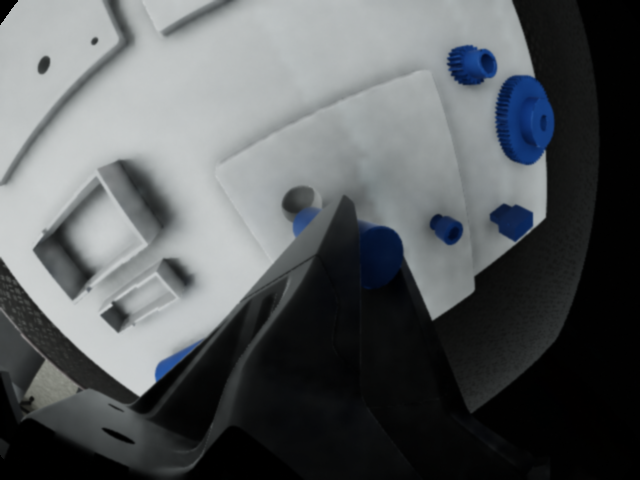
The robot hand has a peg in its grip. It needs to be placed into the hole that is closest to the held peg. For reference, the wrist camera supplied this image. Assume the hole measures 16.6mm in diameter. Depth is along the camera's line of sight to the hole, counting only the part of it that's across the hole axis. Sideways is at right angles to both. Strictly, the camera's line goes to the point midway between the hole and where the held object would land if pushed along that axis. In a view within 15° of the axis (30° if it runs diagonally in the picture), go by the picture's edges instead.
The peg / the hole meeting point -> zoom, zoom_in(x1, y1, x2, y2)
zoom_in(230, 140, 470, 380)
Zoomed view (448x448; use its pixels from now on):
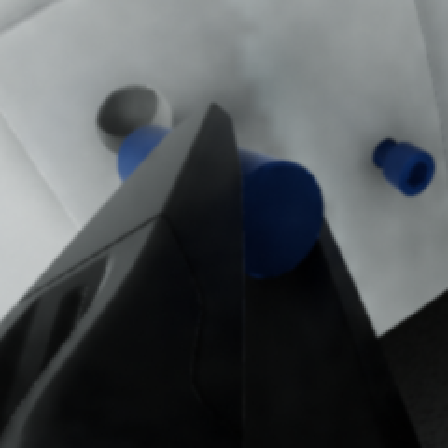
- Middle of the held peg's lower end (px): [151, 160]
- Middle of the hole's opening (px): [134, 121]
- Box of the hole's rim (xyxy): [97, 85, 171, 156]
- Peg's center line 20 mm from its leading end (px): [188, 178]
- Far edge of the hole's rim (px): [151, 151]
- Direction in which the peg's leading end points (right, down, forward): [-0.36, -0.21, 0.91]
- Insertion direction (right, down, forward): [-0.24, -0.42, 0.87]
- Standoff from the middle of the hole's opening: 6.3 mm
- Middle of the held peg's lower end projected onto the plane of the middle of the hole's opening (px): [145, 150]
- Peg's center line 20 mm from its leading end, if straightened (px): [175, 202]
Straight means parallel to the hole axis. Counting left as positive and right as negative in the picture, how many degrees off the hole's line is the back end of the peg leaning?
-12.3°
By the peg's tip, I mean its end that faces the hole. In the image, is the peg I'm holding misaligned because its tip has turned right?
No
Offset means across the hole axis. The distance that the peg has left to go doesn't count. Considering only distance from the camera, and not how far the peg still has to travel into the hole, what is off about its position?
It is too far from the camera
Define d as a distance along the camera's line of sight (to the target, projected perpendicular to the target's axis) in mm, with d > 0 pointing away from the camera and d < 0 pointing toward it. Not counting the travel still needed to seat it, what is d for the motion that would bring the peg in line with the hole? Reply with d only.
-7.5
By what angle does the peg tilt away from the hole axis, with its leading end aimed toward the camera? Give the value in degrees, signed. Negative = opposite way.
-7.3
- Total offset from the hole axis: 7.6 mm
